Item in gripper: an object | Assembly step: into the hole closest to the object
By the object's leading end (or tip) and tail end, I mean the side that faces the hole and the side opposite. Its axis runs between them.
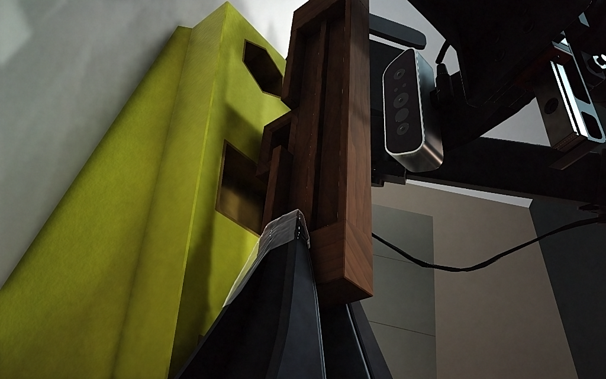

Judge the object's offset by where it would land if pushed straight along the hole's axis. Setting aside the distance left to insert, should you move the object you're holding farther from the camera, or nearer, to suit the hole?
Nearer
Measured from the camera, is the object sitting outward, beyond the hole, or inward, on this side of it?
Outward
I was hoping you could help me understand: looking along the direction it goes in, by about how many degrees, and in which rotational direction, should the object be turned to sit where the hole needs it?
2° counterclockwise
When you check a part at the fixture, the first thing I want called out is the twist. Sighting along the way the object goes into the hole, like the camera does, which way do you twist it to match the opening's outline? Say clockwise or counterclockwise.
counterclockwise
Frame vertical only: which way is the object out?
Toward the top
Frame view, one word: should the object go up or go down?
down
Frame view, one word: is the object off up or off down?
up
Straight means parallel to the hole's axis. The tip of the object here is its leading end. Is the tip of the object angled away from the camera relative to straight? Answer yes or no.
yes
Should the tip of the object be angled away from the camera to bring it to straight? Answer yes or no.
no
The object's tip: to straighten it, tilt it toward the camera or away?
Toward, by 5°.
